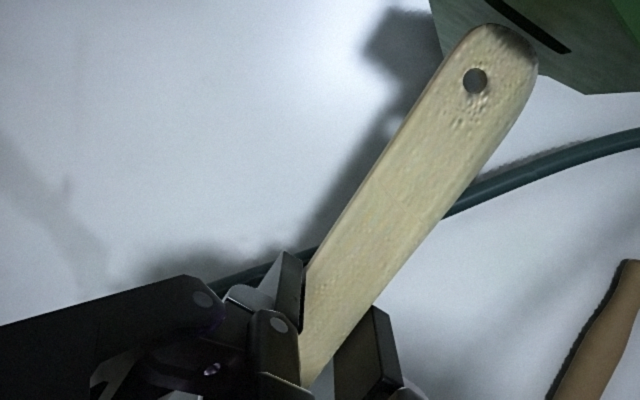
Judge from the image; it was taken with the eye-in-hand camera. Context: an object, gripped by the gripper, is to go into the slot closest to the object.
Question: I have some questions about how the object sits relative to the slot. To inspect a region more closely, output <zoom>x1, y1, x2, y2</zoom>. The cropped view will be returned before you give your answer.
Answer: <zoom>280, 0, 640, 360</zoom>
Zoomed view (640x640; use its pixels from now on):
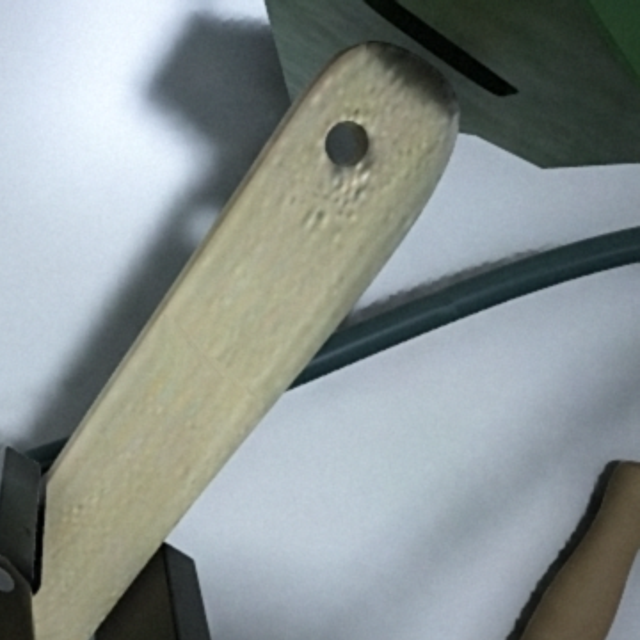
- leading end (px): (421, 62)
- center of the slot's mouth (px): (433, 42)
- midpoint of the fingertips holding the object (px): (72, 546)
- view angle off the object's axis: 72.1°
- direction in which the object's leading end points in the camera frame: [0.55, -0.82, -0.13]
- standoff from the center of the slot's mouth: 2.2 mm
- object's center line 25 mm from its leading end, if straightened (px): (331, 191)
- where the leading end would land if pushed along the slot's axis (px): (429, 50)
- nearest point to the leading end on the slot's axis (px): (425, 54)

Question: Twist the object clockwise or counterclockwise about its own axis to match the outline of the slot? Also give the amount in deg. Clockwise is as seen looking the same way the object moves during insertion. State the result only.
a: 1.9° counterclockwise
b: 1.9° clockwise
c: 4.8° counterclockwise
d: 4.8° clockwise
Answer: c

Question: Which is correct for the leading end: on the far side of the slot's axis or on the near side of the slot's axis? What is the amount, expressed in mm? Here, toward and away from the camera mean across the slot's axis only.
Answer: far side, 4.4 mm
